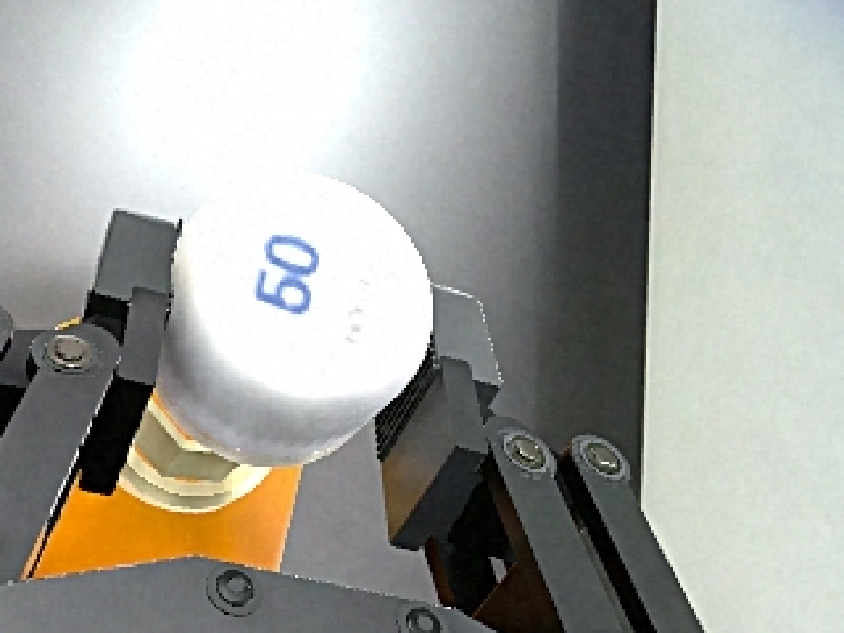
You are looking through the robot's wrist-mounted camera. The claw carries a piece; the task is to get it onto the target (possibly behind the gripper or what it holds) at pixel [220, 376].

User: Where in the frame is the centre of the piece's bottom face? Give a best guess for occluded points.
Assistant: x=263, y=349
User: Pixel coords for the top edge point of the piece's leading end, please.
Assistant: x=264, y=243
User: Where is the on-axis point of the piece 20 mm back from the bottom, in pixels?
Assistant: x=310, y=284
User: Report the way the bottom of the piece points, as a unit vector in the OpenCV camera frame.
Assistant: [-0.30, 0.44, 0.85]
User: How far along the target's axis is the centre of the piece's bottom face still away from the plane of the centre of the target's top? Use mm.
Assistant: 26.2 mm
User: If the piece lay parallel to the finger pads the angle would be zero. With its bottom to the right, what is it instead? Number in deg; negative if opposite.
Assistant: 0
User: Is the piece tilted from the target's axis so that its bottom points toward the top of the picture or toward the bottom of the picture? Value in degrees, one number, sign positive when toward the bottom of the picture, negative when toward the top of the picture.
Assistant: +1
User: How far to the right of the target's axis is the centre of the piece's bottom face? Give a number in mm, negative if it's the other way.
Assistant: -0.5
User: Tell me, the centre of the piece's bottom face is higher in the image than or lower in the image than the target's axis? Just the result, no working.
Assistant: Lower
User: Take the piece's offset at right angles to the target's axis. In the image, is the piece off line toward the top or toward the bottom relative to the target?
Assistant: Toward the bottom
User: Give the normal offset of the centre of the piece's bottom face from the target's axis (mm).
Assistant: 5.5 mm
